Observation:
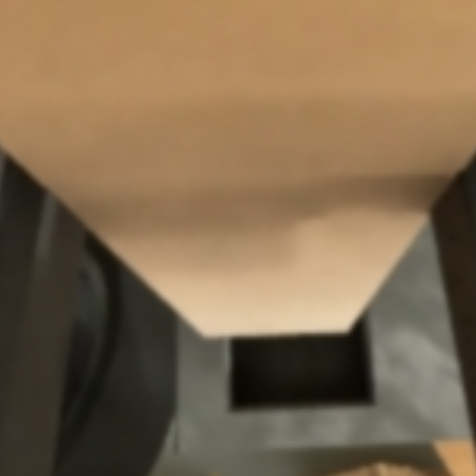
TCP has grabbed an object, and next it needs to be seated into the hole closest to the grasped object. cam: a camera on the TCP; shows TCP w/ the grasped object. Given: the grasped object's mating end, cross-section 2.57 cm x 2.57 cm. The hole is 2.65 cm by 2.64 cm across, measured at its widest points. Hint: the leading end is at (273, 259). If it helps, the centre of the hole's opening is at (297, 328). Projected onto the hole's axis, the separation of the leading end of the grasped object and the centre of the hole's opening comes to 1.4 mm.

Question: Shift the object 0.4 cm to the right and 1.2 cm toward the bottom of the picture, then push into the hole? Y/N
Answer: No. Tilt the object's back end 5 degrees toward the bottom of the picture, pivoting on its leading end. Then make that move, and slide it straight in.
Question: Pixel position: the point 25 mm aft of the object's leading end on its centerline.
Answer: (271, 237)
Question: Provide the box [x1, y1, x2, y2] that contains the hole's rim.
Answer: [224, 249, 375, 412]
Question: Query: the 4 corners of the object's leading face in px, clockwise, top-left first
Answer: (204, 191), (337, 186), (347, 331), (205, 337)
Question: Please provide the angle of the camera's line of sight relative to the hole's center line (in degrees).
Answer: 1 degree
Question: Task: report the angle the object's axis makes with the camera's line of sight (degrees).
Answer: 8 degrees
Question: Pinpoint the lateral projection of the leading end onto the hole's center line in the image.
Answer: (297, 328)
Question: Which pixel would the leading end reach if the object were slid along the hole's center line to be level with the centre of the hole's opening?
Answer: (273, 259)
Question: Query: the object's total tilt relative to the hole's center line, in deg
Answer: 5 degrees
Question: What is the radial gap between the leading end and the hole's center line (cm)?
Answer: 1.3 cm
